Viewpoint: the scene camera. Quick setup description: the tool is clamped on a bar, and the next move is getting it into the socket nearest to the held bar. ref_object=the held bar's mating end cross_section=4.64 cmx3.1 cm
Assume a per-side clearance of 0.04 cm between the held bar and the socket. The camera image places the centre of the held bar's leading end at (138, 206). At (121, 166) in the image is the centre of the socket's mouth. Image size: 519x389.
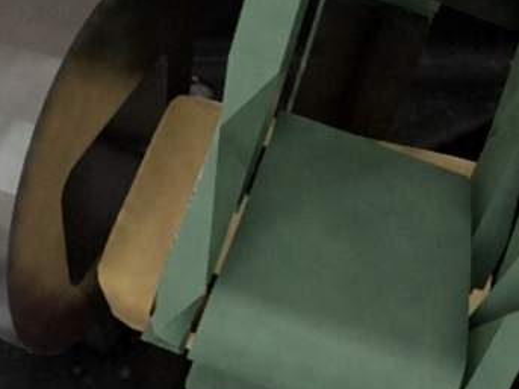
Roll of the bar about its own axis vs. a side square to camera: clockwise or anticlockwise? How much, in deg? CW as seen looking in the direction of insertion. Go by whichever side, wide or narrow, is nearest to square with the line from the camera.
clockwise, 24 degrees
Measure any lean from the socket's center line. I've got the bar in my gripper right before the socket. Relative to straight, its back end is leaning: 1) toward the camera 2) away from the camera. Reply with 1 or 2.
2
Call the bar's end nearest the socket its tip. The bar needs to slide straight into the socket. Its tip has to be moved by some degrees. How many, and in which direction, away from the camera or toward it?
2 degrees, away from the camera.
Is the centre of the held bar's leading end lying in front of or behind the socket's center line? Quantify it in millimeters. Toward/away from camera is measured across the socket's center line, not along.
behind, 7.3 mm
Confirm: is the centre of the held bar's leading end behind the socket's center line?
yes
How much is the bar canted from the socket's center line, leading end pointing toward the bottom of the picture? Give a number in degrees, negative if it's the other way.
2
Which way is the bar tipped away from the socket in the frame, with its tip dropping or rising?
dropping
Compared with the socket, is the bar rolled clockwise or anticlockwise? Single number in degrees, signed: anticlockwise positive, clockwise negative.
17
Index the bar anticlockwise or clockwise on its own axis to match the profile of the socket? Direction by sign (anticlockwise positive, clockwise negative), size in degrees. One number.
-17
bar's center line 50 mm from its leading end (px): (368, 272)
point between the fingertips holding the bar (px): (286, 274)
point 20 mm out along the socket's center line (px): (214, 196)
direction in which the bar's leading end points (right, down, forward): [-0.92, -0.25, 0.32]
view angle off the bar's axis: 76 degrees
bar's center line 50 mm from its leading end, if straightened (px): (367, 281)
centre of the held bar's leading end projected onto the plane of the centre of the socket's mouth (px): (121, 201)
